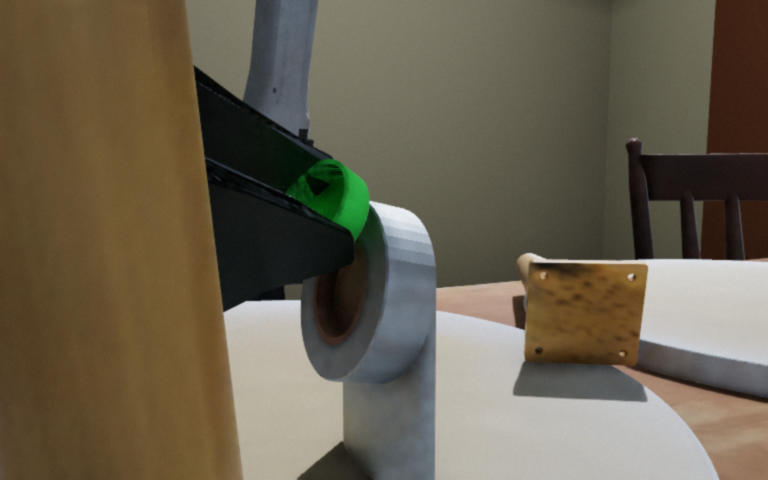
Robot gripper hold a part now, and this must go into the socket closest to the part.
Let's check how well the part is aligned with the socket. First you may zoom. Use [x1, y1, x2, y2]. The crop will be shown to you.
[160, 50, 540, 430]
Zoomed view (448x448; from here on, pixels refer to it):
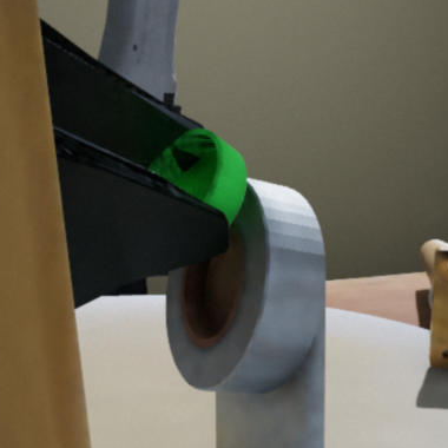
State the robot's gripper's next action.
Tilt the part's tail end 15° down in the image and 14° away from the camera, pivoting on its leading end. Shift the part 22 mm down in the image. Then slide it straight in.
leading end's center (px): (206, 200)
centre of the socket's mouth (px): (210, 280)
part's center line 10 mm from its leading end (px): (182, 184)
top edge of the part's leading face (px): (227, 149)
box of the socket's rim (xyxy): [184, 223, 239, 339]
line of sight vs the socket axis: 63°
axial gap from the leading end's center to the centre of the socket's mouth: 5 mm
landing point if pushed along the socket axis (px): (223, 203)
